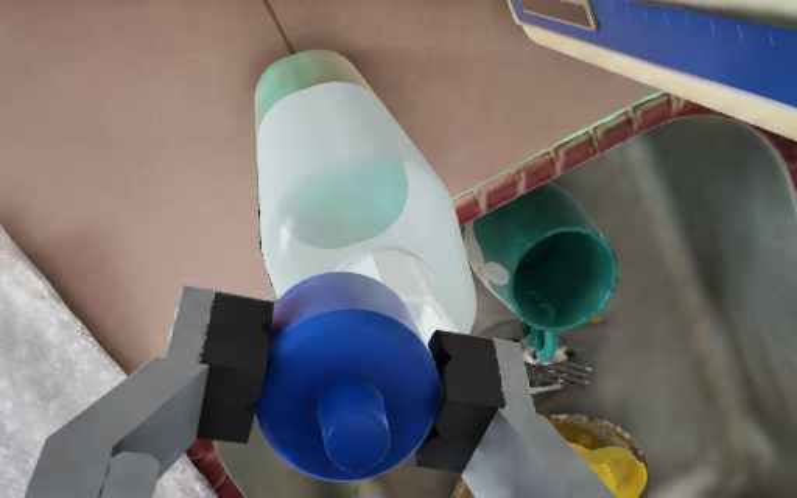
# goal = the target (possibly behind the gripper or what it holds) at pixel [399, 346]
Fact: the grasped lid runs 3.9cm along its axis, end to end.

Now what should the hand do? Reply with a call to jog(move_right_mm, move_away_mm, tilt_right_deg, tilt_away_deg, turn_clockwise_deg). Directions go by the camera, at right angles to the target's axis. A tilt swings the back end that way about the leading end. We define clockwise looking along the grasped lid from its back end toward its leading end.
jog(11.0, 7.1, 0, 9, 0)
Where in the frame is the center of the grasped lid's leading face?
(338, 346)
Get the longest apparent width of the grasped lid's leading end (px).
159 px
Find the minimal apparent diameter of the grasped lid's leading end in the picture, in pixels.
147 px
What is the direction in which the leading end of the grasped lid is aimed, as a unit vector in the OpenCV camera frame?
[-0.14, -0.23, 0.96]
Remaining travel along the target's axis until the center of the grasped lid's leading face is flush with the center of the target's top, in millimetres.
5.5 mm
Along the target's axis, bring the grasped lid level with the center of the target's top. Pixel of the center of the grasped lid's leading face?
(335, 332)
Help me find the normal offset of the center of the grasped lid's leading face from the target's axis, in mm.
13.1 mm
